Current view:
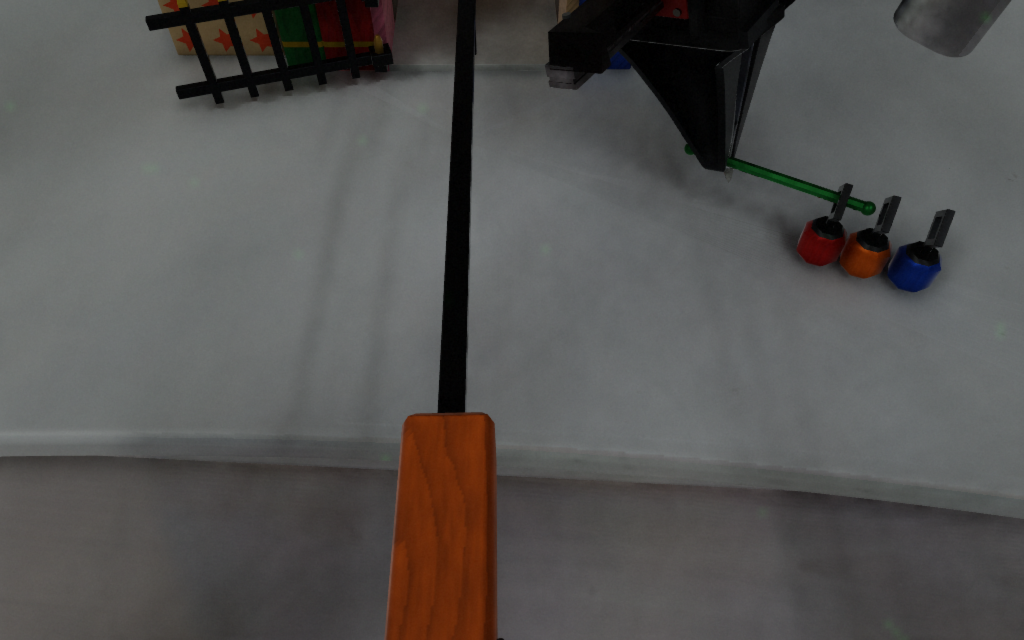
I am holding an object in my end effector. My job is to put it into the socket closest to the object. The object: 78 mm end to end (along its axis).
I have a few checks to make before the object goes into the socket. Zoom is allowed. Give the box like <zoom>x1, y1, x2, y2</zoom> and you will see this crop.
<zoom>780, 140, 910, 270</zoom>
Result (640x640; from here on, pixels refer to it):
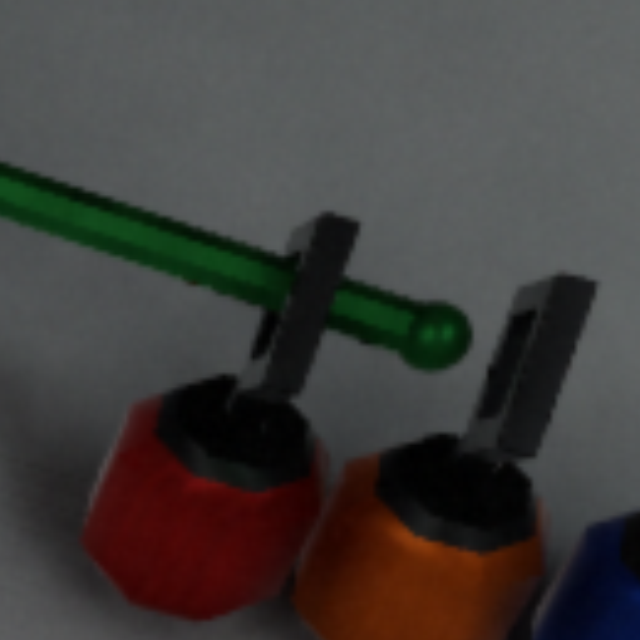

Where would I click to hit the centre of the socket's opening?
(506, 365)

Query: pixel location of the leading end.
(469, 349)

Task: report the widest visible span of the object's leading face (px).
66 px

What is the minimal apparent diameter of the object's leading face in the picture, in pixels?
5 px

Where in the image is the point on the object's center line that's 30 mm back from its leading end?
(83, 218)

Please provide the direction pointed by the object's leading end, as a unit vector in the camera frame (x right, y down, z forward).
[0.82, 0.40, -0.41]

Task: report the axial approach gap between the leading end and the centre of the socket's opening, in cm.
0.4 cm

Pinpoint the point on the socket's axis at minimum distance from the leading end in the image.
(458, 353)

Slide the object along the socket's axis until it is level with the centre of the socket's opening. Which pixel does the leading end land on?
(518, 362)

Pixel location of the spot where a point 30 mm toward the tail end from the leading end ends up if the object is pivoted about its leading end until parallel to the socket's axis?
(69, 244)

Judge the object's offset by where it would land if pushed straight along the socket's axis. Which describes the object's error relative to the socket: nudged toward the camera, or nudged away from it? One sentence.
It's nudged toward the camera.

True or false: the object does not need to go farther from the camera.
False

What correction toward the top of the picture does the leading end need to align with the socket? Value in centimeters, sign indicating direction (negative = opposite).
0.0

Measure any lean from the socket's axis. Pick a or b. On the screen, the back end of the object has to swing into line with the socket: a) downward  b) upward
a

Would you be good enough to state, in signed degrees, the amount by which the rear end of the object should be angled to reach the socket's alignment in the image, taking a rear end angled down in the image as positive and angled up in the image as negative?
+4.2°

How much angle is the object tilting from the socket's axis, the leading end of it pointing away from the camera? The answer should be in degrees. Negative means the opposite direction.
-13.5

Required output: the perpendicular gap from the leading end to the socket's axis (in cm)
0.4 cm
